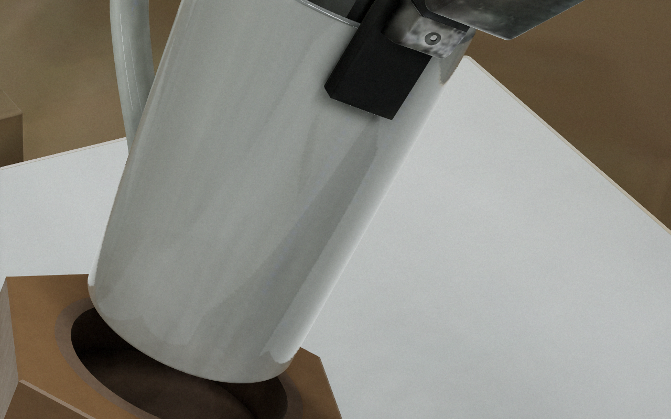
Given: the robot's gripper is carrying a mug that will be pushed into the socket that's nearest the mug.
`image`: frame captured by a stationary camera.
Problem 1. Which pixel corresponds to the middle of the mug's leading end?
(191, 316)
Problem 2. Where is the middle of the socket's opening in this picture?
(180, 367)
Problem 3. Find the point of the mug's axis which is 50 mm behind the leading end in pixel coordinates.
(249, 185)
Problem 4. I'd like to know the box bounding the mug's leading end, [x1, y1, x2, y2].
[87, 252, 293, 384]
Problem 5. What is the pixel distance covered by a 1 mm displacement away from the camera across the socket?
1.4
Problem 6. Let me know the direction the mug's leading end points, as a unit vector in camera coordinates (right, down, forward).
[-0.39, 0.82, 0.42]
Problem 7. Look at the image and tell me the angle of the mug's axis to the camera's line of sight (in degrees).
61.2°
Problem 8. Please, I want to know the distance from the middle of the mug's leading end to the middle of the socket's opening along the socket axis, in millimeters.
14.9 mm
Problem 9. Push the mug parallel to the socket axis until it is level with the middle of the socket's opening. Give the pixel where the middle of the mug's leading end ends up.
(174, 354)
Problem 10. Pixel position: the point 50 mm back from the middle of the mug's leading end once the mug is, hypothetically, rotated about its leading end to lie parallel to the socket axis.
(248, 180)
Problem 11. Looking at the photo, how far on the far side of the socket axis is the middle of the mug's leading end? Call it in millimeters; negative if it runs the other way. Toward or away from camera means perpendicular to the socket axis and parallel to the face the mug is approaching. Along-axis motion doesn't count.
6.3
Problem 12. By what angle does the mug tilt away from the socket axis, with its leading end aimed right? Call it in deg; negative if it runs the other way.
-1.0
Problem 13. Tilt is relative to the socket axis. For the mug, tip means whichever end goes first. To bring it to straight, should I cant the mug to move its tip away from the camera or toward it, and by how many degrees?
Tip toward the camera, 3.4°
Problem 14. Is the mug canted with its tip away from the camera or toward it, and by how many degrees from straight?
Tip away from the camera, 3.4°
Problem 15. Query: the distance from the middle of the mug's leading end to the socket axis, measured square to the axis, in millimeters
7.0 mm
